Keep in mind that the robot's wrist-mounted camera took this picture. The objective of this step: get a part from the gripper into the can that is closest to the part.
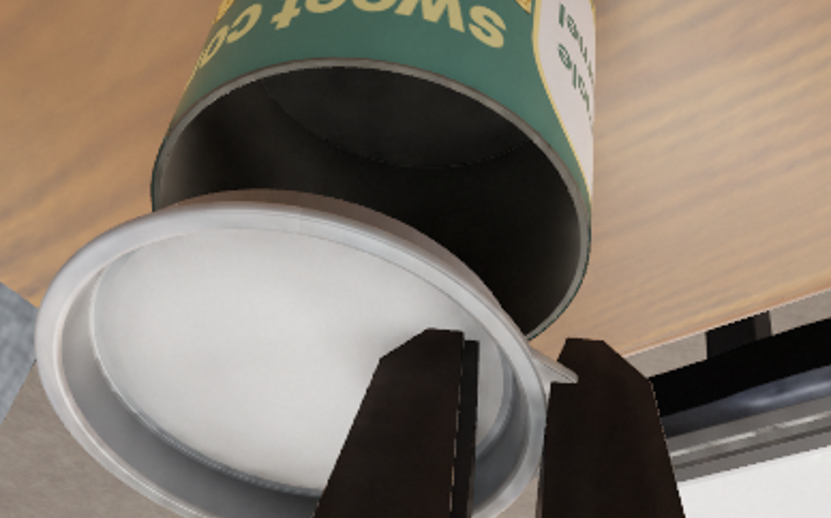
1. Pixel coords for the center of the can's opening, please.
(369, 237)

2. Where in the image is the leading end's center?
(304, 360)

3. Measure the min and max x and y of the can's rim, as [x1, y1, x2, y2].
[162, 67, 579, 364]

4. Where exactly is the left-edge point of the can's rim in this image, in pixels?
(159, 189)

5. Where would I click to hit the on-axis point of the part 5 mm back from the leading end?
(296, 388)

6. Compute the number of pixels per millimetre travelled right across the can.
6.8

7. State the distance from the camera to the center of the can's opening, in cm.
15.9 cm

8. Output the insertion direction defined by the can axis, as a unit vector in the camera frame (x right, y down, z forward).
[0.11, -0.74, 0.67]

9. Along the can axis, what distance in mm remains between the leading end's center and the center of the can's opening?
22.6 mm

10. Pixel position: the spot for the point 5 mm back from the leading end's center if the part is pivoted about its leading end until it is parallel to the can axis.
(297, 390)

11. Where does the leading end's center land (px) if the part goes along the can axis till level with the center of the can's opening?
(333, 239)

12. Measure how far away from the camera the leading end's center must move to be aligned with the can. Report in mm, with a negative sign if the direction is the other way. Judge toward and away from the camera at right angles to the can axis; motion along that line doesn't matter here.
-2.3

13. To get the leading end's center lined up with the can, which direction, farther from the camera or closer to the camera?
closer

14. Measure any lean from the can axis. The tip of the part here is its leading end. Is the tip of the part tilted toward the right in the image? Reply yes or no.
yes

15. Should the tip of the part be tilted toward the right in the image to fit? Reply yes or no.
no

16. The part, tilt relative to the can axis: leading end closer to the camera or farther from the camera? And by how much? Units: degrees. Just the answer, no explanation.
farther, 5°

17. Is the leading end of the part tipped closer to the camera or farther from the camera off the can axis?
farther

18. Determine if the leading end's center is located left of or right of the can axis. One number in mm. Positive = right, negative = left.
-5.0
